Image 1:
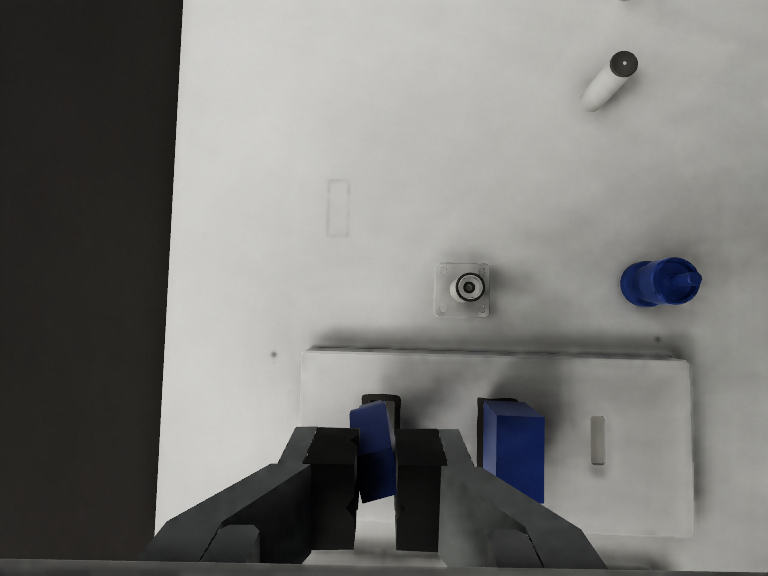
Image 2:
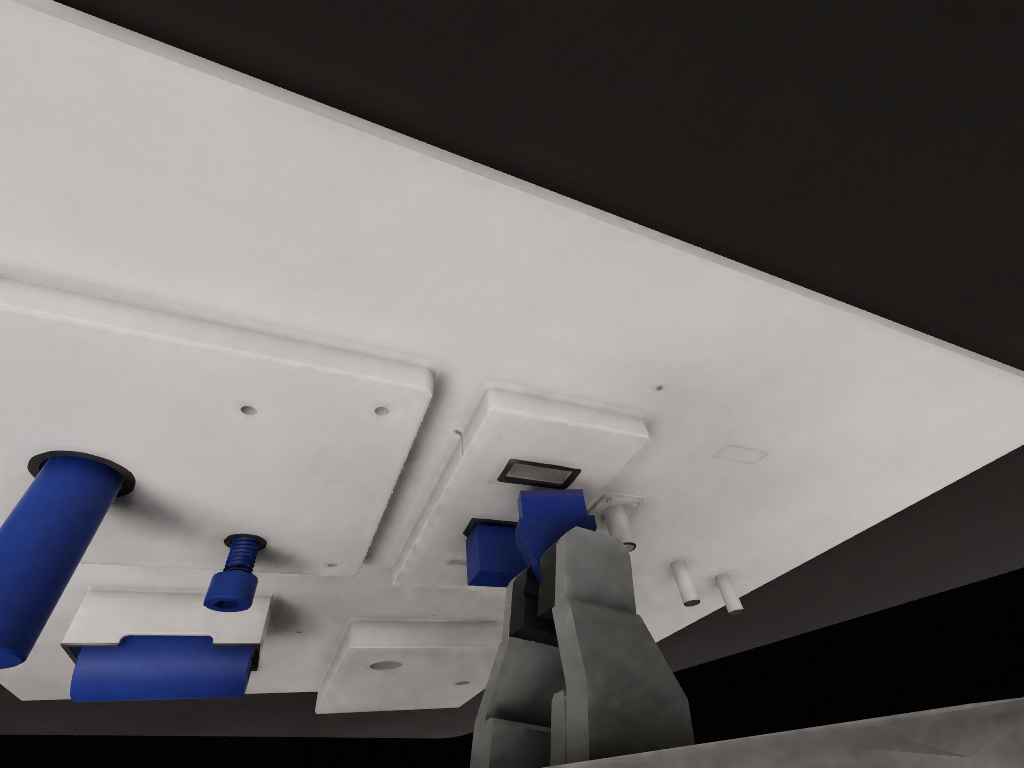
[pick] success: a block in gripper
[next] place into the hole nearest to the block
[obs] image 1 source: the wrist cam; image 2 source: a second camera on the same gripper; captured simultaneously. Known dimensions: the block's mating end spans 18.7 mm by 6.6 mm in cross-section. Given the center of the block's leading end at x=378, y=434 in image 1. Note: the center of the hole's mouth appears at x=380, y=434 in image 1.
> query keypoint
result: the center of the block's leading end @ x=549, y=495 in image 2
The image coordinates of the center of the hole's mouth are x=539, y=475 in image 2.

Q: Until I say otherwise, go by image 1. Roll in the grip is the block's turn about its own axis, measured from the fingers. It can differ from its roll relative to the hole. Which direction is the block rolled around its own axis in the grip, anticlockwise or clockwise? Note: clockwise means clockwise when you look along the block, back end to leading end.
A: anticlockwise

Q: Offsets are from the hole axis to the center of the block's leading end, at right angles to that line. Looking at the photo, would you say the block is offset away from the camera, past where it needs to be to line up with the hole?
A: No

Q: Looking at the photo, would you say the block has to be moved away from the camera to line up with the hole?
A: Yes

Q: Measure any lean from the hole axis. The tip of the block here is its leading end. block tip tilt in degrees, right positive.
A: -3

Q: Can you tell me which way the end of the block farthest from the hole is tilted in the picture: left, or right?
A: Right

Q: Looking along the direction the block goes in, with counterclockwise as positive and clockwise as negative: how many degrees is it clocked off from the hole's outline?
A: 16°
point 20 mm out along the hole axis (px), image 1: x=374, y=460
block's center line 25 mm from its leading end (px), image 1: x=377, y=471
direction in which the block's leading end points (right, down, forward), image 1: [0.00, 0.07, 1.00]
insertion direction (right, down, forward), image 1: [0.06, 0.06, 1.00]
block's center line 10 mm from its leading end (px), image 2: x=554, y=527
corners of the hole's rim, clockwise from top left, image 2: x=514, y=462, x=575, y=472, x=562, y=486, x=503, y=478
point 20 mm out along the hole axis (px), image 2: x=550, y=536
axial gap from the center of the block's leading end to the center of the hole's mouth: 6.7 mm
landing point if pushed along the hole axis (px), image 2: x=546, y=475
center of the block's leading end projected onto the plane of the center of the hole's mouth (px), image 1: x=380, y=427
